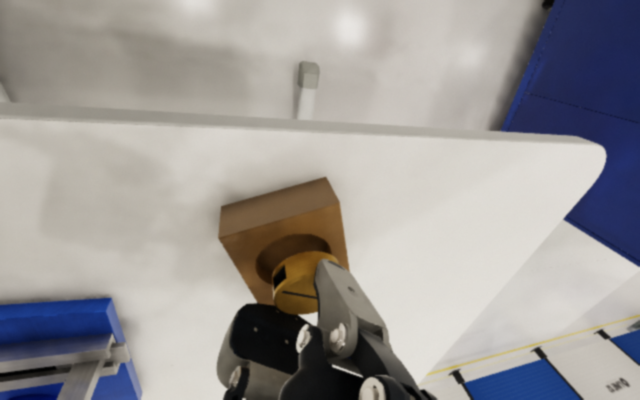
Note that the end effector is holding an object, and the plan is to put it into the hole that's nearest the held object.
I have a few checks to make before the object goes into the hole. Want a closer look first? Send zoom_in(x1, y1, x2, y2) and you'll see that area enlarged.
zoom_in(210, 170, 380, 340)
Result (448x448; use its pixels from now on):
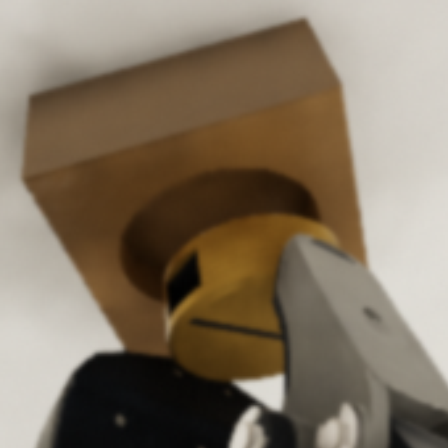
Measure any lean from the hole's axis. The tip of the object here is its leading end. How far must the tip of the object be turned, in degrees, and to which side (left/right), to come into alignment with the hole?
3 degrees, left
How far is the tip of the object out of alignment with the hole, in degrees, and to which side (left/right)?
3 degrees, right
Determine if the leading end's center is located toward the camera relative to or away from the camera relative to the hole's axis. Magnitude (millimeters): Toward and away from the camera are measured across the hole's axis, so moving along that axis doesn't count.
away, 3.5 mm
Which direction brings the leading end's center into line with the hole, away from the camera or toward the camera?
toward
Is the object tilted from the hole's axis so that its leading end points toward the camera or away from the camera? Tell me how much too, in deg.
toward, 3°
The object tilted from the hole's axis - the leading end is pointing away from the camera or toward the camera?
toward
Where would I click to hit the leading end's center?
x=253, y=268
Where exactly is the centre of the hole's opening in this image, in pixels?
x=223, y=242
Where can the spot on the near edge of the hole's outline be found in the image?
x=205, y=172
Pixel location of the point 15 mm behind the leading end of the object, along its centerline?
x=265, y=330
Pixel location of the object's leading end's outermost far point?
x=263, y=314
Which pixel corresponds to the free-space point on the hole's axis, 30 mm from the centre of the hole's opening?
x=250, y=363
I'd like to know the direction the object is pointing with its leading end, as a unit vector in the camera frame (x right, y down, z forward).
[-0.21, -0.63, 0.75]
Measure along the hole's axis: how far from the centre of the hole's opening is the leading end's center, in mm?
6.4 mm
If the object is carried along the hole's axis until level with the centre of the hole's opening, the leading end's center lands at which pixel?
x=247, y=246
